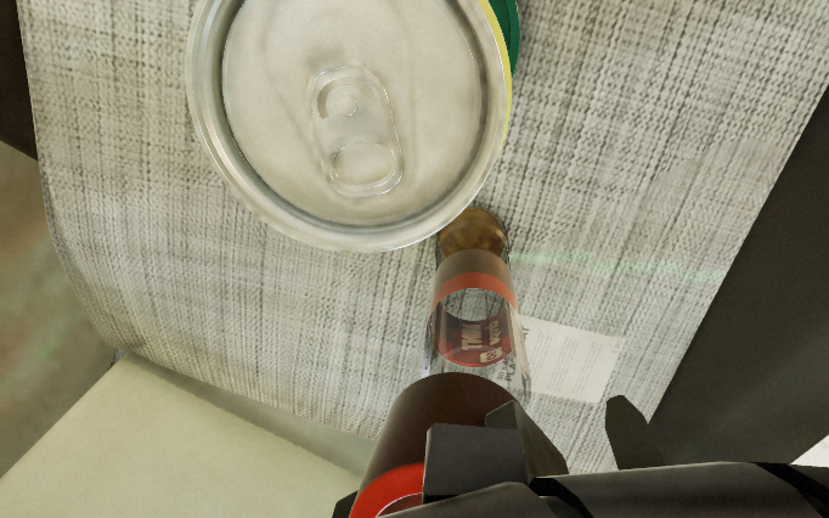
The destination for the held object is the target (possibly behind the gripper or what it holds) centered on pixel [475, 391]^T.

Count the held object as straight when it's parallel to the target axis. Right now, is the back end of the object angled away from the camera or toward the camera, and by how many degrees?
Toward the camera, 9.6 degrees

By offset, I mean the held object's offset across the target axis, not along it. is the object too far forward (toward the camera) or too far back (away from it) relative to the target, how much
too far forward, 0.9 mm

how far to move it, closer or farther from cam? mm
farther, 0.9 mm

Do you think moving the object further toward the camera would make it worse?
Yes

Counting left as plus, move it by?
-4.7 mm

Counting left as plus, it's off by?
4.7 mm

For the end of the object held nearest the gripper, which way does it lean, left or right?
left

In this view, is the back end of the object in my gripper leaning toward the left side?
Yes

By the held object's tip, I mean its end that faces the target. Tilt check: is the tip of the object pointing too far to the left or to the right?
right
